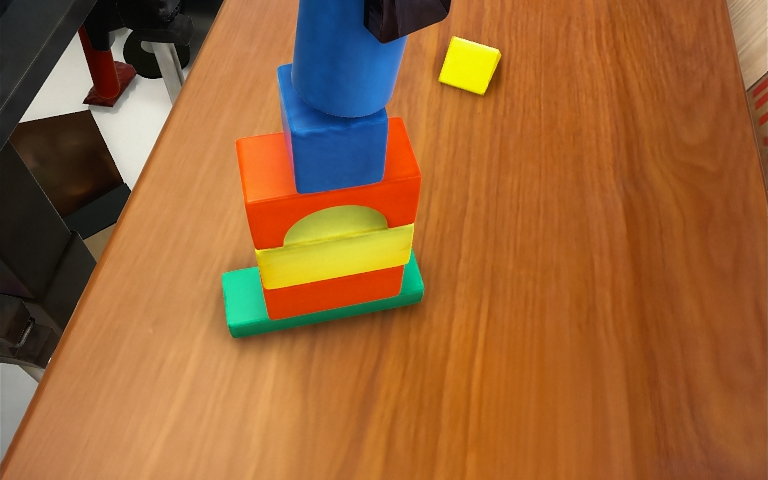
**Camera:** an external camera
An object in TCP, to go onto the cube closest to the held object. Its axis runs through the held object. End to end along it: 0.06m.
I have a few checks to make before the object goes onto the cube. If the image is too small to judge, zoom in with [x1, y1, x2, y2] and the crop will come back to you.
[260, 0, 480, 220]
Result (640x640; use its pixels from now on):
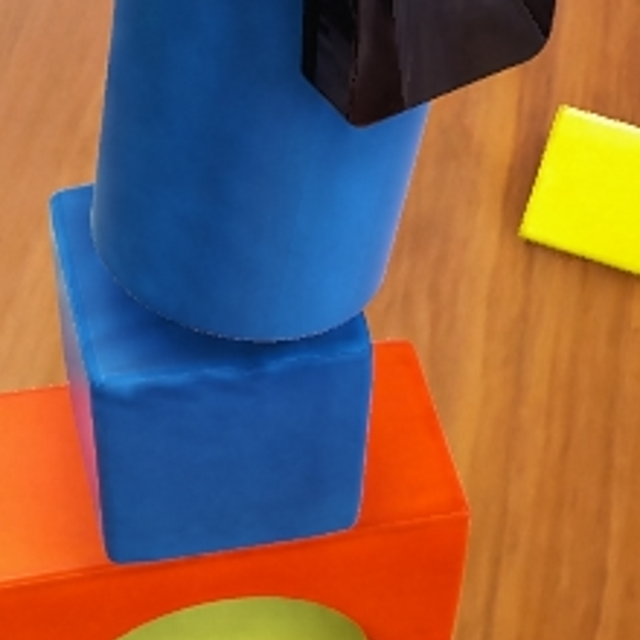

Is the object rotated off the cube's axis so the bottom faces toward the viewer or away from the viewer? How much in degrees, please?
toward, 4°

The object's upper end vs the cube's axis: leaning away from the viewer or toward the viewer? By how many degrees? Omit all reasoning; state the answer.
away, 4°

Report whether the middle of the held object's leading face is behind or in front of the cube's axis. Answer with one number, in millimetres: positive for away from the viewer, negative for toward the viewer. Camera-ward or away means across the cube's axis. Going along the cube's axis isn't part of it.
-1.3

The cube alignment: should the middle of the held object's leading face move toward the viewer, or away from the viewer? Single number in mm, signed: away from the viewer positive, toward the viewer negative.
1.3

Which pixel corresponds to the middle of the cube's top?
(207, 262)

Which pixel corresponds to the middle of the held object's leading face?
(239, 244)

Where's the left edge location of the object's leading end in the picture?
(90, 227)

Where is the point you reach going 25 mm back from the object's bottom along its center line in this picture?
(277, 29)

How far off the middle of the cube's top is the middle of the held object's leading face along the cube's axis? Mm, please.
3.7 mm

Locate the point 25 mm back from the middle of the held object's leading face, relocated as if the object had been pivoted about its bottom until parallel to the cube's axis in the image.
(238, 37)

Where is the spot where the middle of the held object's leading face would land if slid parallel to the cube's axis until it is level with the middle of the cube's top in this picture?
(239, 271)
